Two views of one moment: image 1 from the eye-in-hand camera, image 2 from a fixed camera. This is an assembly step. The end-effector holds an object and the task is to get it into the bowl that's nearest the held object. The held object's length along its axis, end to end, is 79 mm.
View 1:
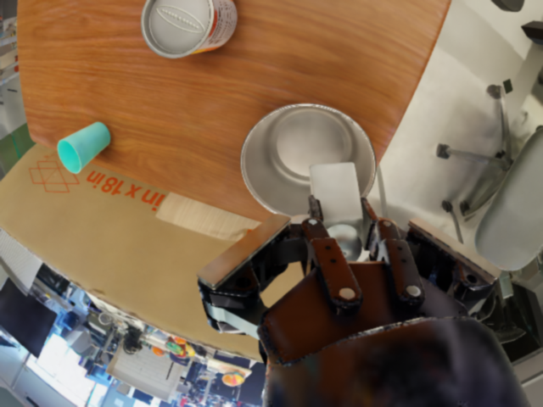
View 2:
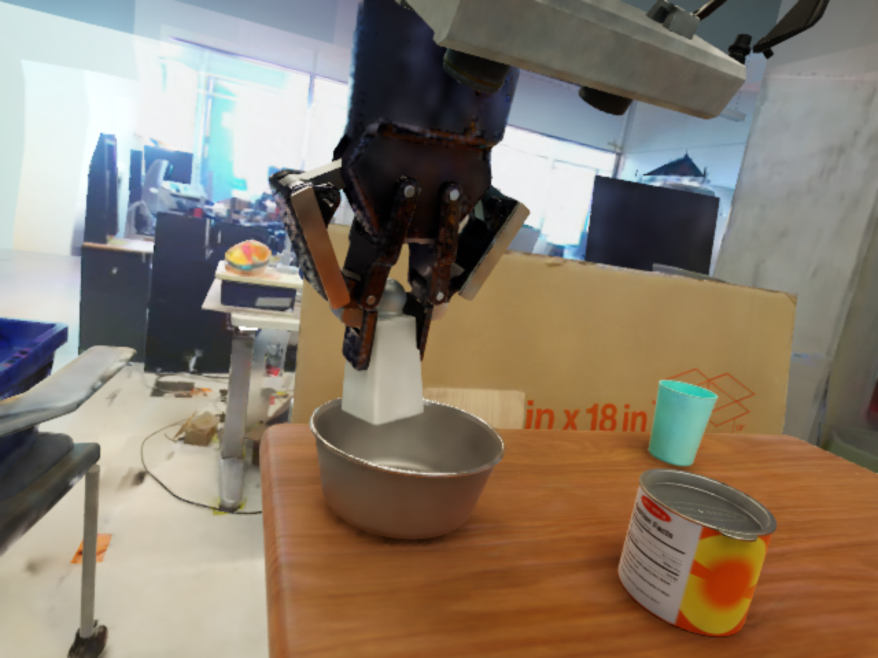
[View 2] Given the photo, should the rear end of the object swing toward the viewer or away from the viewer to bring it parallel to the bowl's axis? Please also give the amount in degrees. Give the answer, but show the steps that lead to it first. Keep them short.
If it were straight, the object would be seen about 70° from end-on
It's seen about 71° from end-on
Its rear end leans 71 - 70 = 1° away from the viewer, so its leading end points toward the viewer
=> Toward, 1 degree

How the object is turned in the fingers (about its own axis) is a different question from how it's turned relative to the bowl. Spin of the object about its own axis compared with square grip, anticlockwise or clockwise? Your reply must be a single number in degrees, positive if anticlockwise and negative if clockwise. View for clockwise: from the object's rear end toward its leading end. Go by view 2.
8

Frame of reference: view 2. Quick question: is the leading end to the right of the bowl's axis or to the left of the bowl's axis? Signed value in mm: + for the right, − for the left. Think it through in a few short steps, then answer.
Leading end at (382, 412), bowl at (409, 427)
Gap along the axis ≈ 11.5 mm
Pushed straight in, it lands at (379, 430)
Its miss has a component of 28.9 px to the left
Scale that way ≈ 1.67 px/mm
Offset = 28.9 / 1.67 = 17.3 mm
=> -17.3

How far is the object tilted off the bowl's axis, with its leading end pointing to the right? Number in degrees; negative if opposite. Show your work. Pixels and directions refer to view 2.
Leading end at (382, 412)
50 mm back along its center line: (383, 327)
If it were straight, that would be at (395, 329)
The difference has a component of 12.0 px to the left
At about 1.77 px/mm, that's 12.0 / 1.77 = 6.8 mm
Its rear end leans asin(6.8 / 50) = 8° that way, so its leading end points to the right
=> 8

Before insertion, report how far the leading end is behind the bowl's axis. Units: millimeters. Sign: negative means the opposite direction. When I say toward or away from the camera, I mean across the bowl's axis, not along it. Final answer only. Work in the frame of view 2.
-12.0

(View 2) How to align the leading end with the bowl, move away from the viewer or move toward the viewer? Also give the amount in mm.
Away, 12.0 mm
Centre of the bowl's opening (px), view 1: (307, 171)
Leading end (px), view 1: (331, 180)
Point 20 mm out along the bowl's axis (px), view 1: (305, 184)
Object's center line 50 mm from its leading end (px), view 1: (338, 227)
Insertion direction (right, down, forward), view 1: [0.19, -0.61, 0.77]
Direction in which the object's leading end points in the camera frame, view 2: [-0.03, 0.98, 0.17]
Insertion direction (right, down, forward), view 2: [-0.16, 0.97, 0.19]
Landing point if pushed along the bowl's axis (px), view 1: (331, 173)

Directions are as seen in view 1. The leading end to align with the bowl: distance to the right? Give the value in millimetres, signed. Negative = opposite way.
-21.0

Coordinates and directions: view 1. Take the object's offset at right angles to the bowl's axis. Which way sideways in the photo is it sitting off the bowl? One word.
right
